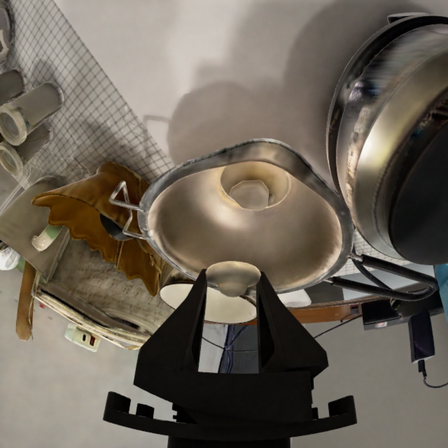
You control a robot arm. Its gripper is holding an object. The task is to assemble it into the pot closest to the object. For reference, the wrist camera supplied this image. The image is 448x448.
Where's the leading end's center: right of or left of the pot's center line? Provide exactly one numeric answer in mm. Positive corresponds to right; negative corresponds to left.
-4.3
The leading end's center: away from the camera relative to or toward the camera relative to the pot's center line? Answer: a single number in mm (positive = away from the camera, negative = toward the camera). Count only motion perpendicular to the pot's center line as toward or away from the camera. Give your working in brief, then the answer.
Leading end at (233, 271), pot at (244, 248)
Gap along the axis ≈ 3.9 mm
Pushed straight in, it lands at (234, 266)
Its miss has a component of 19.0 px away from the camera
Scale that way ≈ 0.85 px/mm
Offset = 19.0 / 0.85 = 22.4 mm
Final answer: +22.4
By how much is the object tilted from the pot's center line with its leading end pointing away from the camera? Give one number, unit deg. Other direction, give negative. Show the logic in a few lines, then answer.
Leading end at (233, 271)
10 mm back along its center line: (232, 285)
If it were straight, that would be at (230, 284)
The difference has a component of 0.6 px away from the camera
At about 0.66 px/mm, that's 0.6 / 0.66 = 0.9 mm
Its rear end leans asin(0.9 / 10) = 5° that way, so its leading end points toward the camera
Final answer: -5
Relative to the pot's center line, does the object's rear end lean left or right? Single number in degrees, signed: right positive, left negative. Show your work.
Leading end at (233, 271)
10 mm back along its center line: (232, 285)
If it were straight, that would be at (230, 284)
The difference has a component of 2.4 px right
At about 1.58 px/mm, that's 2.4 / 1.58 = 1.5 mm
Its rear end leans asin(1.5 / 10) = 9° that way, so its leading end points left
Final answer: +9
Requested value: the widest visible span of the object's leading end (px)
53 px
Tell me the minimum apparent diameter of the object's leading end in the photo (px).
20 px
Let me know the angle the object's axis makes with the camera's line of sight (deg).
67 degrees
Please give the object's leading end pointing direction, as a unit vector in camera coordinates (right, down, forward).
[0.04, -0.82, 0.57]
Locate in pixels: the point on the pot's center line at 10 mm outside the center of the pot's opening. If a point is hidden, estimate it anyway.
(241, 263)
